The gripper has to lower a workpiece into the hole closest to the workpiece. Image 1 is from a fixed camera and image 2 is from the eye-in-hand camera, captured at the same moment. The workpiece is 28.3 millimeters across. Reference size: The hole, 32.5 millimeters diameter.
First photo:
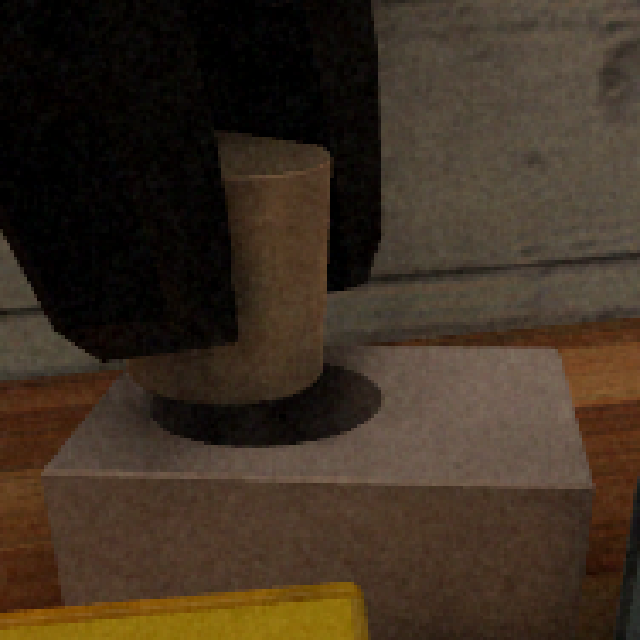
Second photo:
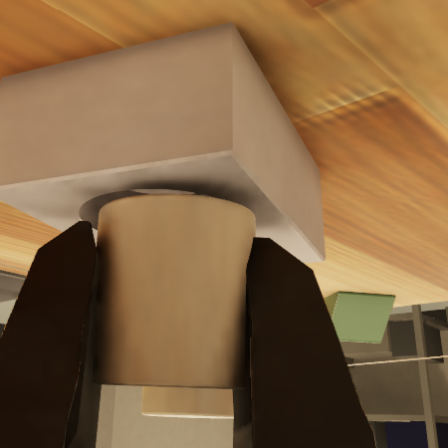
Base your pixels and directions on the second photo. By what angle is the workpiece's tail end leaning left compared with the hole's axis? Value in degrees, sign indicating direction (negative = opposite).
0
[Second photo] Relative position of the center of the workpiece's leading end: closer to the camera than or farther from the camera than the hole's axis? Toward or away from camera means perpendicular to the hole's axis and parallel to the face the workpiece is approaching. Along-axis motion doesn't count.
Closer
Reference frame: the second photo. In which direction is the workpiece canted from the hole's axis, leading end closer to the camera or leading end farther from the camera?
Closer
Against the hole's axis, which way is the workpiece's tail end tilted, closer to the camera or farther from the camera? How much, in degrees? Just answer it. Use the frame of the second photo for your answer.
4° farther
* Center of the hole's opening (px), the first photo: (266, 399)
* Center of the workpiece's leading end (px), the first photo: (225, 366)
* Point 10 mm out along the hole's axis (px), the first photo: (262, 329)
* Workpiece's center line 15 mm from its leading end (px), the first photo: (223, 262)
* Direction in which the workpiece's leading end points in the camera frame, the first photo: [-0.02, 0.84, 0.55]
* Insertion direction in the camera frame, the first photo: [0.04, 0.86, 0.52]
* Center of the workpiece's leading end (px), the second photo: (177, 215)
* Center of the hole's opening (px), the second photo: (161, 219)
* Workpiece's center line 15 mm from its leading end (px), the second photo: (174, 298)
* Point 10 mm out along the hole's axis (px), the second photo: (159, 268)
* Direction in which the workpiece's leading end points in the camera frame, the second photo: [0.03, -0.94, 0.34]
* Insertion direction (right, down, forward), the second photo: [0.03, -0.91, 0.40]
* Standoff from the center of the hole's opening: 2.2 mm
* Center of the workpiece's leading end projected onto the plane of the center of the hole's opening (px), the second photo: (177, 203)
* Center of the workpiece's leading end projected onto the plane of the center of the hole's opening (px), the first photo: (226, 381)
